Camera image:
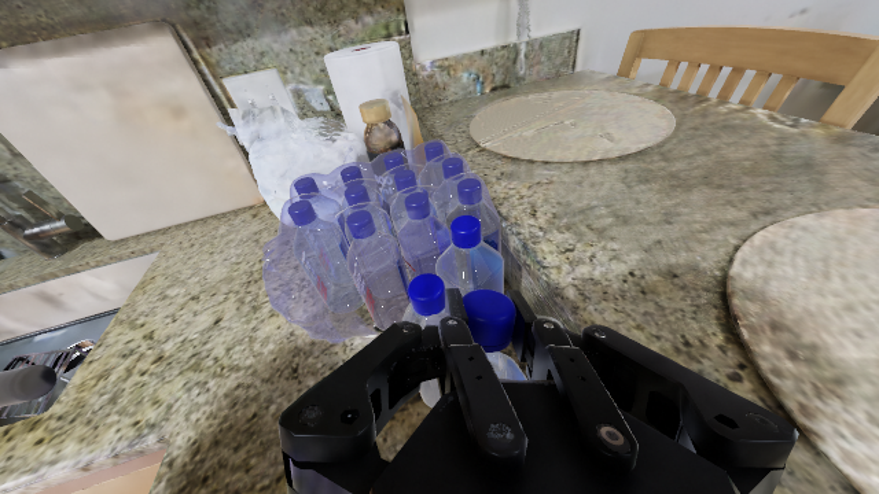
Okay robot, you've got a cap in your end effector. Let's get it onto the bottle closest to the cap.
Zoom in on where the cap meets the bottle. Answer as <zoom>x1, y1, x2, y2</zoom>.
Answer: <zoom>400, 270, 540, 410</zoom>
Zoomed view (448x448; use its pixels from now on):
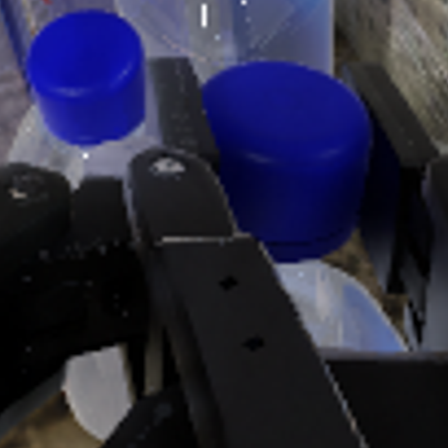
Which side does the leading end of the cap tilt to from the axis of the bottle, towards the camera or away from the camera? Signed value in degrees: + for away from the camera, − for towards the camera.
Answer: -18
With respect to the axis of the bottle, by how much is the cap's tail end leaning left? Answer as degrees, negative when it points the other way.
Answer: -8
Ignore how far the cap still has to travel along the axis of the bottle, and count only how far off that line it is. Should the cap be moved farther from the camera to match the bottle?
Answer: No
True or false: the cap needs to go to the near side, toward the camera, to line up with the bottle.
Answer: True
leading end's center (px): (270, 200)
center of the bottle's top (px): (273, 298)
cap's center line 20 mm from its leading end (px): (282, 102)
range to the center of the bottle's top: 18.9 cm
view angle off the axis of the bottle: 26 deg
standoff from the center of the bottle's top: 28 mm
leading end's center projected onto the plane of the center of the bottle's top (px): (275, 281)
